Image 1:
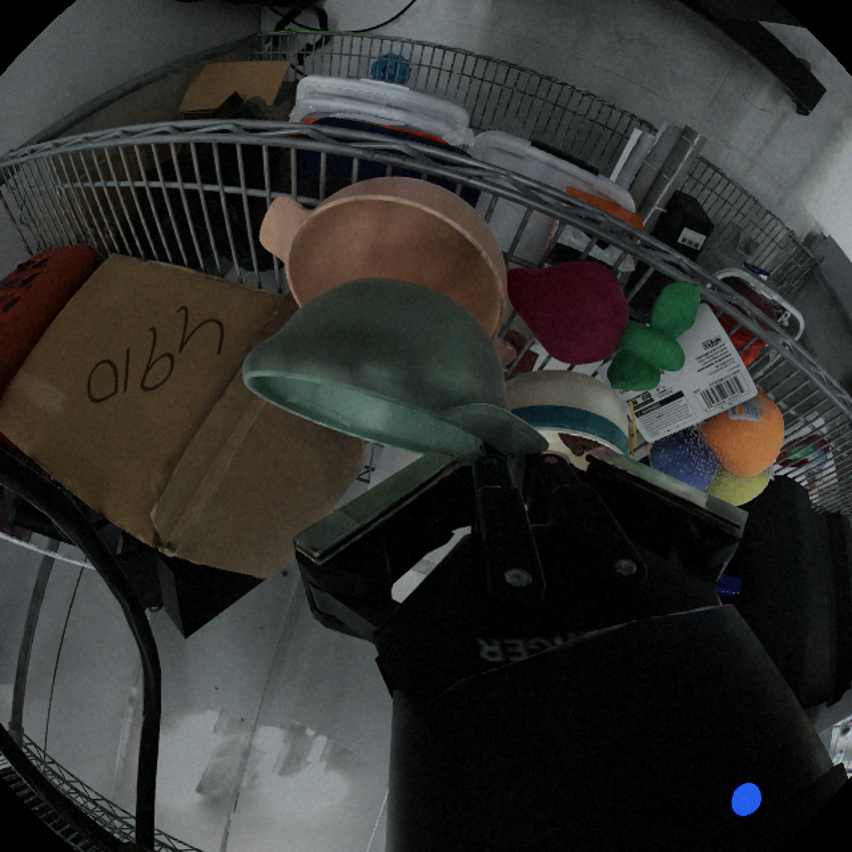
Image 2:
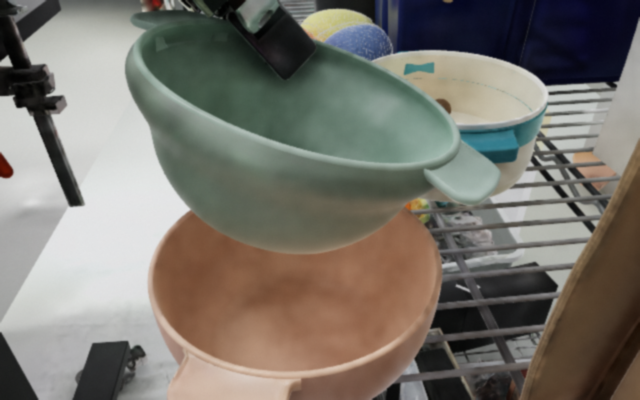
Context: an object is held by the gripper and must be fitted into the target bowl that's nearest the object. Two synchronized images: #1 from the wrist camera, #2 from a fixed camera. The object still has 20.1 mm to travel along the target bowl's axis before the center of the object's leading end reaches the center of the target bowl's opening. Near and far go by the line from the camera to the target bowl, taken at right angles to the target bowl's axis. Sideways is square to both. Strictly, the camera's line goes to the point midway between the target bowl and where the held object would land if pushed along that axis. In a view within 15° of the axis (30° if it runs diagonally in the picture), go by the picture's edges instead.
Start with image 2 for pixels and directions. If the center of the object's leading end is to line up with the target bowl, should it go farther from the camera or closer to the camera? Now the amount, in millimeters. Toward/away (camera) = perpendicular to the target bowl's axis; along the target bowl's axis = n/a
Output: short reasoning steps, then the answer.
Image 2: leading end at (273, 194), target bowl at (296, 254)
Image 1: leading end at (407, 324), target bowl at (388, 298)
Let g be the gap along the axis, d the offset away from image 2's camera, and s the offset to the right in image 2
s ≈ -8.2 mm
In image 2 it looks 24.9 mm out along the axis: 0.75 g + 0.66 d + 0.02 s = 24.9
In image 1 it looks 13.3 mm across the axis (right is positive): 0.98 d + 0.18 s = 13.3
Solving: g = 20.2 mm, d = 15.1 mm
Answer: 15.1 mm closer
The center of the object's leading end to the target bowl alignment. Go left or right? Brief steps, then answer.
Leading end at (273, 194), target bowl at (296, 254)
Gap along the axis ≈ 20.1 mm
Pushed straight in, it lands at (275, 232)
Its miss has a component of 19.4 px left
Scale that way ≈ 2.36 px/mm
Offset = 19.4 / 2.36 = 8.2 mm
Answer: right
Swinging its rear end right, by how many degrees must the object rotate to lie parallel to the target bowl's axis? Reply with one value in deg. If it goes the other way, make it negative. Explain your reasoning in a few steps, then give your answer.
Leading end at (273, 194)
50 mm back along its center line: (305, 82)
If it were straight, that would be at (264, 80)
The difference has a component of 41.4 px right
At about 2.77 px/mm, that's 41.4 / 2.77 = 14.9 mm
Its rear end leans asin(14.9 / 50) = 17° that way, so its leading end points left
Answer: -17
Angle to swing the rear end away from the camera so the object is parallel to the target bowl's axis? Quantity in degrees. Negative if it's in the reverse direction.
-2
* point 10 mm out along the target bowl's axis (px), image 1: (381, 311)
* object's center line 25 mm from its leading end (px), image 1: (391, 372)
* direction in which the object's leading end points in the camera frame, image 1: [0.27, -0.95, 0.18]
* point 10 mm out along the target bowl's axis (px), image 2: (295, 235)
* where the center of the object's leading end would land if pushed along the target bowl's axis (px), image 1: (418, 296)
